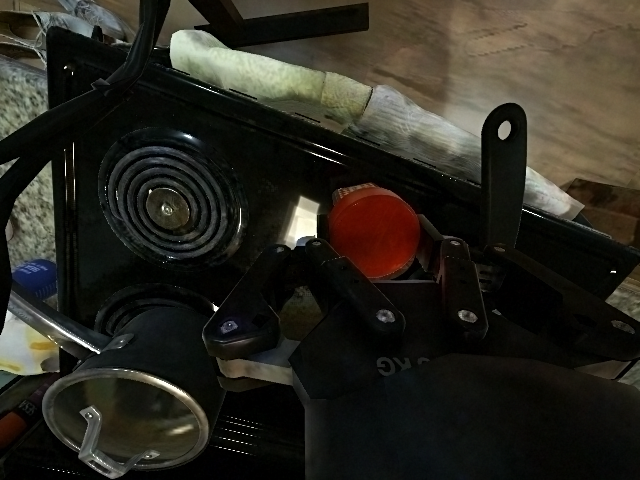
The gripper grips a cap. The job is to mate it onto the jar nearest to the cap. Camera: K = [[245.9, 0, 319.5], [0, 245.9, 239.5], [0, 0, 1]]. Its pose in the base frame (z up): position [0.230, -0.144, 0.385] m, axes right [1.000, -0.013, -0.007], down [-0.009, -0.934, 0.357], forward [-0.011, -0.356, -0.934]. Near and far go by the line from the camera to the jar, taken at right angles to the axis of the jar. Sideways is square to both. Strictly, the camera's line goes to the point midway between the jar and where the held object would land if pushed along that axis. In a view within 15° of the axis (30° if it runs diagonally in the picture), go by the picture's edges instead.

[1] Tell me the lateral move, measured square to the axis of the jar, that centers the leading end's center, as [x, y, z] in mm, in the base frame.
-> [13.5, -21.9, 0.0]
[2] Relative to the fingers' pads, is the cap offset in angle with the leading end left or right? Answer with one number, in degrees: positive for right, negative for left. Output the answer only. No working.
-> -3
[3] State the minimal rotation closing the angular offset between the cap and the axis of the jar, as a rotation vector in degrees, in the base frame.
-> [-4, -3, 0]
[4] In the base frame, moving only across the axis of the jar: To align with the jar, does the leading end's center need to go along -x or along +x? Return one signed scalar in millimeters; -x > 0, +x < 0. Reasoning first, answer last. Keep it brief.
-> Move right ≈ 0.4 mm, along [0.86, 0.51, 0.00]
Move farther from the camera ≈ 25.8 mm, along [0.51, -0.86, 0.00]
x: 0.4 × 0.86 + 25.8 × 0.51 = 13.5 mm
Answer: -13.5
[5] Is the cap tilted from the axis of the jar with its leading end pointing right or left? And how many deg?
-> 0 degrees
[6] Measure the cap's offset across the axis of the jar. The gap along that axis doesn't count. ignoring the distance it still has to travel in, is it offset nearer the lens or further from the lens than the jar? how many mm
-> nearer the lens, 25.8 mm
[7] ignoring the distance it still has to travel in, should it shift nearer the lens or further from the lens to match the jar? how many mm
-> further from the lens, 25.8 mm
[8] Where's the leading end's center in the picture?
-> (367, 227)
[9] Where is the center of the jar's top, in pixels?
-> (382, 251)
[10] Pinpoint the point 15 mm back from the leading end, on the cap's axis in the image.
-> (373, 236)
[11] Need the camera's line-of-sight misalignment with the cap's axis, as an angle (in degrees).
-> 25
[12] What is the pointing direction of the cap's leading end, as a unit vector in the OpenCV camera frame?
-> [-0.04, -0.42, 0.91]
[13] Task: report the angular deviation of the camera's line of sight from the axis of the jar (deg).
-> 27
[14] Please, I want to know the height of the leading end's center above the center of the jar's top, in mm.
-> 8.2
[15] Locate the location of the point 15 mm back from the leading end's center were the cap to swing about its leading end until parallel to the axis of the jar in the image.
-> (372, 234)
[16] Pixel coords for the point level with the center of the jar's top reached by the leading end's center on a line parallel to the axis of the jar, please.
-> (365, 223)
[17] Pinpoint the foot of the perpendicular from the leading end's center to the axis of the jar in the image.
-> (385, 256)
